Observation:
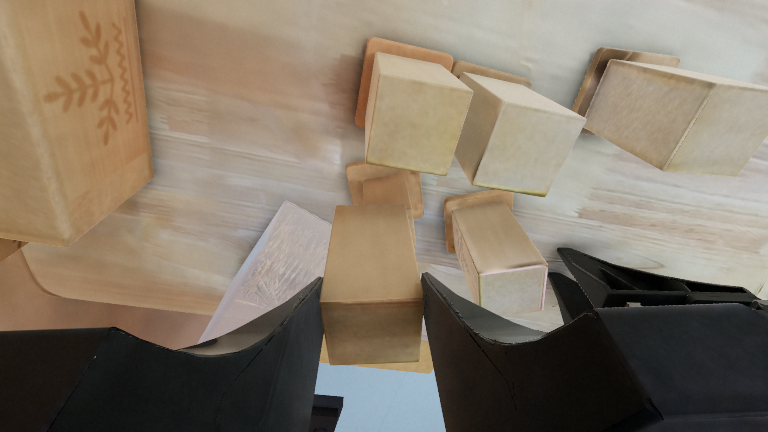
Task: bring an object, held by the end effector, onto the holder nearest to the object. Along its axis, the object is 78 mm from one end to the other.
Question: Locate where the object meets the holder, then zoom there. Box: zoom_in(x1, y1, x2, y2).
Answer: zoom_in(250, 150, 500, 400)
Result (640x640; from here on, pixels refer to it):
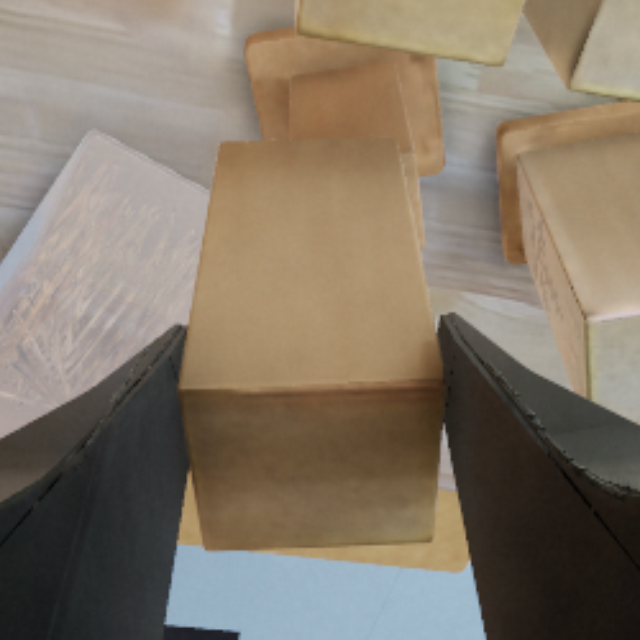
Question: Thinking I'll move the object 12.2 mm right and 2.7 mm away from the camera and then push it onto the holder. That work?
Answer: No. Turn the object 8° counterclockwise, as seen from its rear end. Then make that move, and push it straight on.
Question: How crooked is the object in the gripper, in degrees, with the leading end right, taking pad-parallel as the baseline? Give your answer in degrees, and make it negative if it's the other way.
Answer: -1
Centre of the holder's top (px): (359, 211)
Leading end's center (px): (310, 213)
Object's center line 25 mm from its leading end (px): (312, 276)
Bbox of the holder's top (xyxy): [287, 150, 427, 267]
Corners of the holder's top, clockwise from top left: (287, 169), (416, 150), (427, 250), (307, 267)
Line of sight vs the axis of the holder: 36°
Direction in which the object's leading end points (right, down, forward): [-0.05, -0.52, 0.85]
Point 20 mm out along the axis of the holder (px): (365, 261)
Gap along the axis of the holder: 3.2 mm
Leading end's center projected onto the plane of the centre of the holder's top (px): (310, 205)
